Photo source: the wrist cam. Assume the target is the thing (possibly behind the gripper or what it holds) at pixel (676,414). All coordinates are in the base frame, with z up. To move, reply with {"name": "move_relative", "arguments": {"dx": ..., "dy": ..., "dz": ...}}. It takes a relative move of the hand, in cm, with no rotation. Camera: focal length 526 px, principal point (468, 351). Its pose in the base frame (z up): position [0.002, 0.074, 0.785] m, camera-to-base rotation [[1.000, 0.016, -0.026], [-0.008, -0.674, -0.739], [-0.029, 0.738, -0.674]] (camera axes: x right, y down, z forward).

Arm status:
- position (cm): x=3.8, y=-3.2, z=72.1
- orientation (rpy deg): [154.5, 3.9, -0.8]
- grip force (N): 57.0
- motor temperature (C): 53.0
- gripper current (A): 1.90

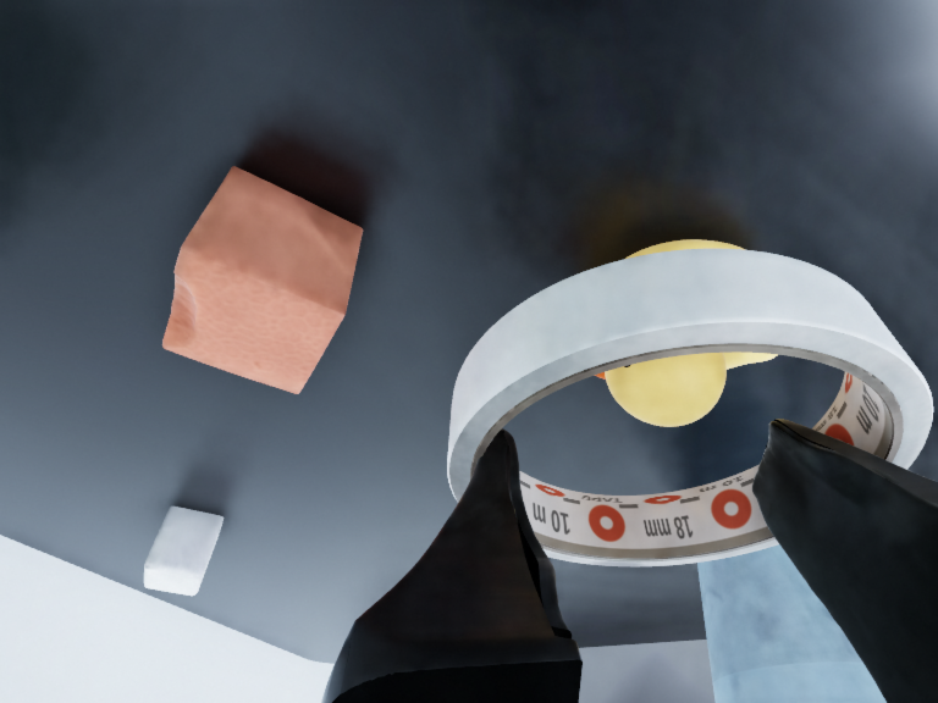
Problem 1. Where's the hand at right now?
x=3.8, y=-3.2, z=72.1

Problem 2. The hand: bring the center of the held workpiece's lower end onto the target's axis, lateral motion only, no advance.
{"name": "move_relative", "arguments": {"dx": 0.8, "dy": -0.5, "dz": 0.0}}
